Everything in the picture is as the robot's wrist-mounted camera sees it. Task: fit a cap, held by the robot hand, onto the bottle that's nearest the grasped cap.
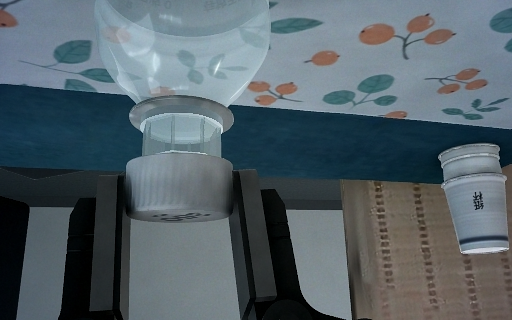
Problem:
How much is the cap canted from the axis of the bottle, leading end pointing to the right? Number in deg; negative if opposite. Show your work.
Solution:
Leading end at [180, 165]
10 mm back along its center line: [180, 200]
If it were straight, that would be at [179, 200]
The difference has a component of 0.5 px to the right
At about 3.65 px/mm, that's 0.5 / 3.65 = 0.1 mm
Its tail end leans asin(0.1 / 10) = 1° that way, so its leading end points to the left
Answer: -1
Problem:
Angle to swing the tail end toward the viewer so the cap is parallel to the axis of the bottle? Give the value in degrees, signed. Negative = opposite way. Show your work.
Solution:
Leading end at [180, 165]
10 mm back along its center line: [180, 200]
If it were straight, that would be at [179, 200]
The difference has a component of 0.8 px away from the viewer
At about 0.9 px/mm, that's 0.8 / 0.9 = 0.9 mm
Its tail end leans asin(0.9 / 10) = 5° that way, so its leading end points toward the viewer
Answer: +5
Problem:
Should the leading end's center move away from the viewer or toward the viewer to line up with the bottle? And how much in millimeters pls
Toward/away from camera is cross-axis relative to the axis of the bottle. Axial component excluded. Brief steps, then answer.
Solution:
Leading end at [180, 165], bottle at [181, 163]
Gap along the axis ≈ 4.0 mm
Pushed straight on, it lands at [180, 152]
Its miss has a component of 11.3 px toward the viewer
Scale that way ≈ 1.12 px/mm
Offset = 11.3 / 1.12 = 10.1 mm
Answer: Away, 10.1 mm
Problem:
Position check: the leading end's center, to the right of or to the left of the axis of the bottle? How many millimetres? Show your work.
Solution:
Leading end at [180, 165], bottle at [181, 163]
Gap along the axis ≈ 4.0 mm
Pushed straight on, it lands at [180, 152]
Its miss has a component of 0.6 px to the left
Scale that way ≈ 3.43 px/mm
Offset = 0.6 / 3.43 = 0.2 mm
Answer: Left, 0.2 mm
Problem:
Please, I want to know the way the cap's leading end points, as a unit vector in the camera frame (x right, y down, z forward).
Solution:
[-0.03, -0.97, 0.24]
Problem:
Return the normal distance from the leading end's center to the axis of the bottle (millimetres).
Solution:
10.1 mm
